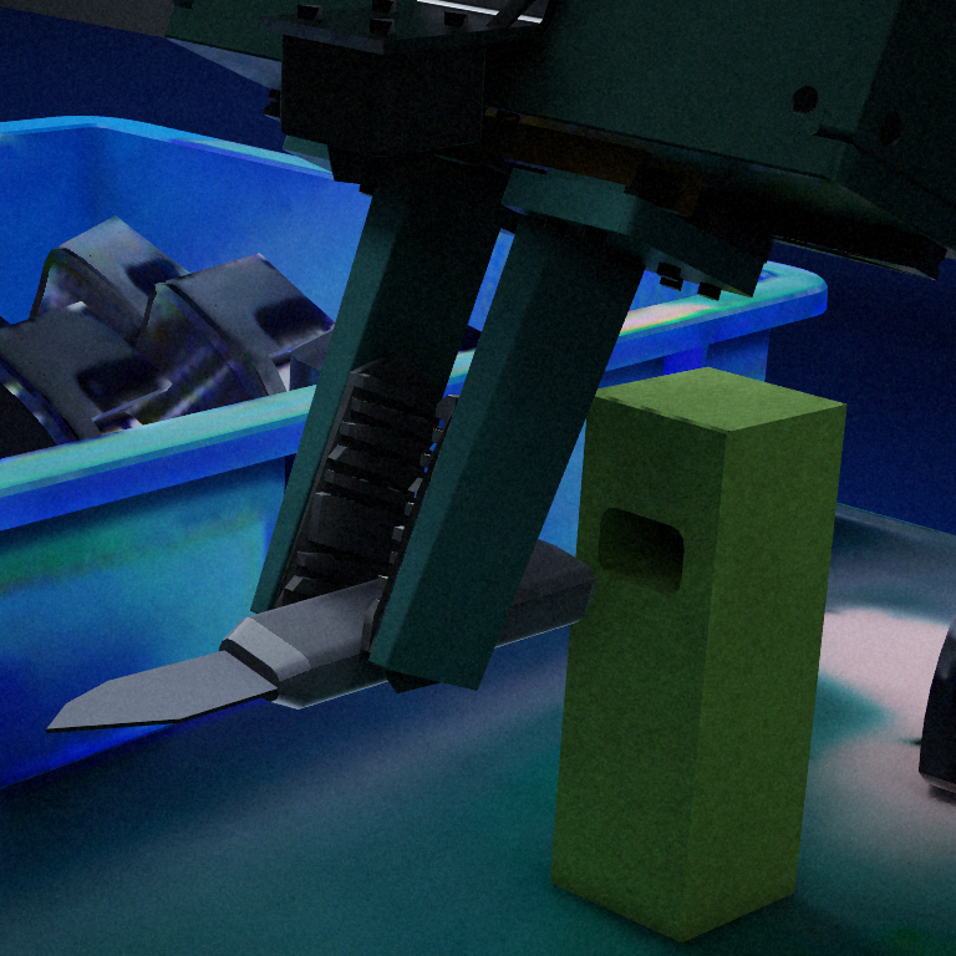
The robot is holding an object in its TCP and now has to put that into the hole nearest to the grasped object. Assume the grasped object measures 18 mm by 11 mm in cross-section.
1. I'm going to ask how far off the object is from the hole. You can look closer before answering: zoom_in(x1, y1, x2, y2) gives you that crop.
zoom_in(290, 330, 850, 890)
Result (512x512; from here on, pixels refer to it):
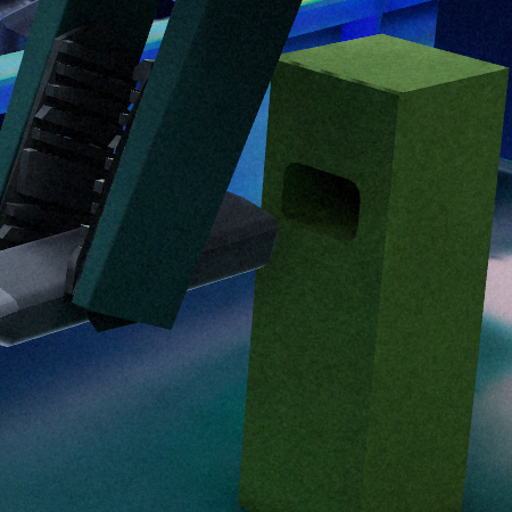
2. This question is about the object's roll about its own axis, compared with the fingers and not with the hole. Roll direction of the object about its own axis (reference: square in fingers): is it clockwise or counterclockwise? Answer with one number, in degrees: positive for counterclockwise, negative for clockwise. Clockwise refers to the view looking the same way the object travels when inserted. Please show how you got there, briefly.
Across its leading end, its midline runs from (247, 243) to (257, 203)
Square in the fingers, that would run from (250, 245) to (254, 201)
So it's rolled about 10° clockwise
Answer: -10
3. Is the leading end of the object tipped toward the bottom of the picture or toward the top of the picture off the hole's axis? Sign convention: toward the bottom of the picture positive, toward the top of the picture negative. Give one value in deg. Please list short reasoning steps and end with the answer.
Leading end at (252, 223)
50 mm back along its center line: (69, 278)
If it were straight, that would be at (69, 273)
The difference has a component of 4.6 px toward the bottom of the picture
At about 5.5 px/mm, that's 4.6 / 5.5 = 0.8 mm
Its tail end leans asin(0.8 / 50) = 1° that way, so its leading end points toward the top of the picture
Answer: -1
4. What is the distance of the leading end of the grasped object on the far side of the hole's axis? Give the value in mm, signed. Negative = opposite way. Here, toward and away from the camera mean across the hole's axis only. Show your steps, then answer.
Leading end at (252, 223), hole at (320, 202)
Gap along the axis ≈ 16.5 mm
Pushed straight in, it lands at (307, 208)
Its miss has a component of 14.3 px to the far side
Scale that way ≈ 3.67 px/mm
Offset = 14.3 / 3.67 = 3.9 mm
Answer: 3.9
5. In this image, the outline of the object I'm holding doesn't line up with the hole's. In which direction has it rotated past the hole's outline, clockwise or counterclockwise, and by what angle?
Clockwise, 11°.
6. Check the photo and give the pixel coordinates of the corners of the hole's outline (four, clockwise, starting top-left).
(285, 158), (361, 183), (356, 246), (280, 220)
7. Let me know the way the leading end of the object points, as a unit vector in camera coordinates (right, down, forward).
[0.69, -0.17, 0.70]
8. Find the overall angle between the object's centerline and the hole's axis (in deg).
1
